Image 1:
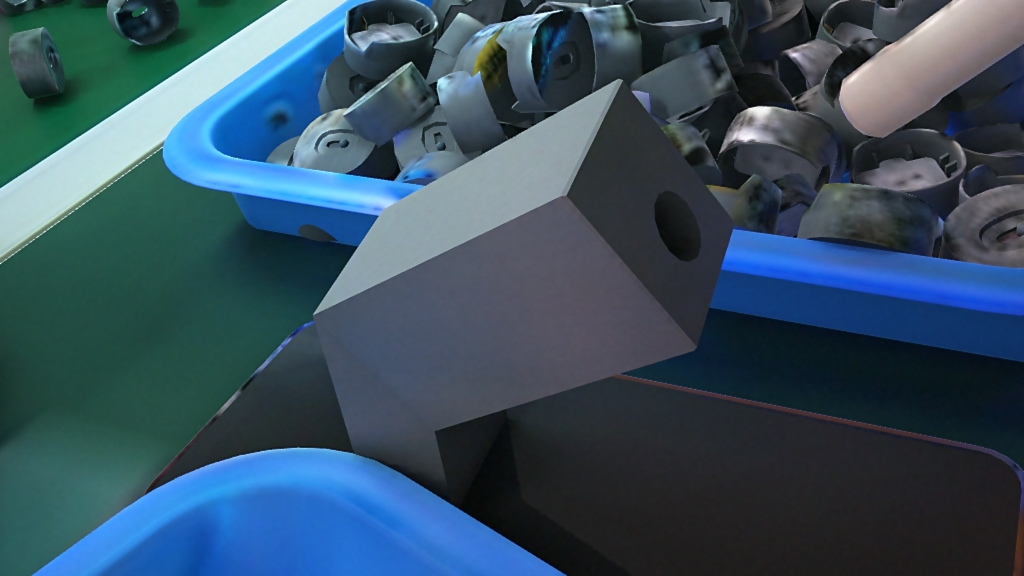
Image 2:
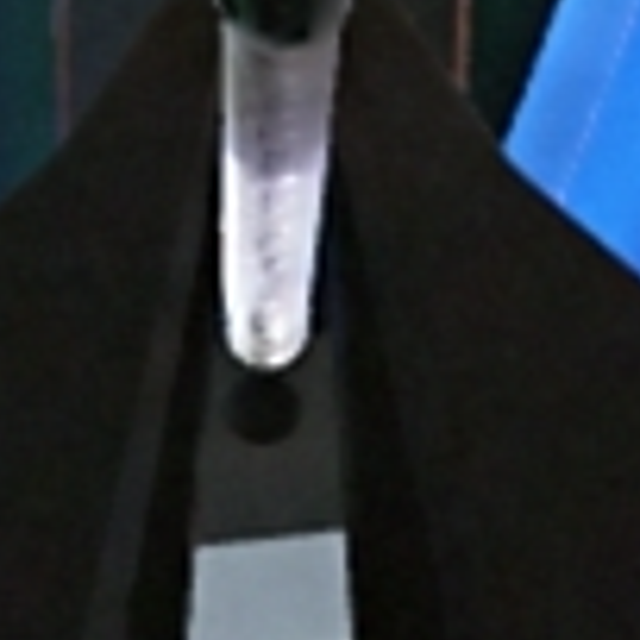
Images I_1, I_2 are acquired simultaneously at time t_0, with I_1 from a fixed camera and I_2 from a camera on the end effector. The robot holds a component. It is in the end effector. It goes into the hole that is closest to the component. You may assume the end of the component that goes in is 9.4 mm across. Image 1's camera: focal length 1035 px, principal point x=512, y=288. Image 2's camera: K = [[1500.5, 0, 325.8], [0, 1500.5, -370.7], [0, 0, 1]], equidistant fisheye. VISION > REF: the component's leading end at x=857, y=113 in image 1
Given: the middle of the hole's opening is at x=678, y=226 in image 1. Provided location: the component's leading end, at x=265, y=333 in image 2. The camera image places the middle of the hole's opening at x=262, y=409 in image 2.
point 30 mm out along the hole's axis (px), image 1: x=866, y=148
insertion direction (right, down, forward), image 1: [-0.70, 0.29, 0.66]
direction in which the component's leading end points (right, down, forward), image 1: [-0.57, 0.44, 0.69]
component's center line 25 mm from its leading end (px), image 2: x=269, y=263
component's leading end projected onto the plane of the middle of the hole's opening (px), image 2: x=259, y=440
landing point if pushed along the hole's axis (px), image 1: x=661, y=199
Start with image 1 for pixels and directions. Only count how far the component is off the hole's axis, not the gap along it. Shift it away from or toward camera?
Away
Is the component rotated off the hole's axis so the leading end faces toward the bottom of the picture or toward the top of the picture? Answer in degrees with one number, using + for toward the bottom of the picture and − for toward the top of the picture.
11
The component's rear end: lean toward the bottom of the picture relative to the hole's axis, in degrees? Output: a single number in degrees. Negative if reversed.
-11
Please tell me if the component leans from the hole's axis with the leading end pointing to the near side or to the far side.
far side
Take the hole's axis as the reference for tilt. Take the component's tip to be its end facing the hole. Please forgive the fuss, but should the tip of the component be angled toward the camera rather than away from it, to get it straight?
Yes
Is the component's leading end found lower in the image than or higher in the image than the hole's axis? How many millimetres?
higher, 4.6 mm
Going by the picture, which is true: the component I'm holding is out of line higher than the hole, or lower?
higher
